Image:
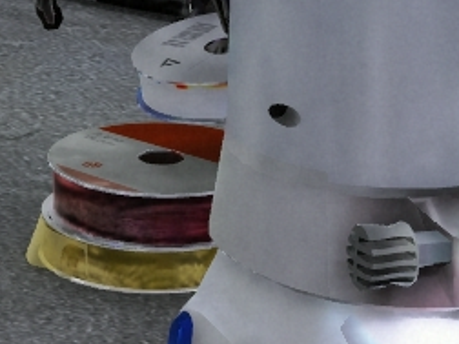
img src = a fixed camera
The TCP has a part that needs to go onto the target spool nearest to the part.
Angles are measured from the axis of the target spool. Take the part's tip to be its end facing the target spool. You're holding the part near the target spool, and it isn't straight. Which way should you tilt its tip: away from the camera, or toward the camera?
toward
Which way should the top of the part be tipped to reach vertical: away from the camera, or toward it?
away
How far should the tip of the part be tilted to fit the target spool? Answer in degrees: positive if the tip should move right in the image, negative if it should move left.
-9°
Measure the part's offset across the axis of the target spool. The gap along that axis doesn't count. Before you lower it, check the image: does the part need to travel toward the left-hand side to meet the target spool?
Yes
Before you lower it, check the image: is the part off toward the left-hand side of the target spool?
No
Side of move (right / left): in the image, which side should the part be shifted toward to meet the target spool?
Left
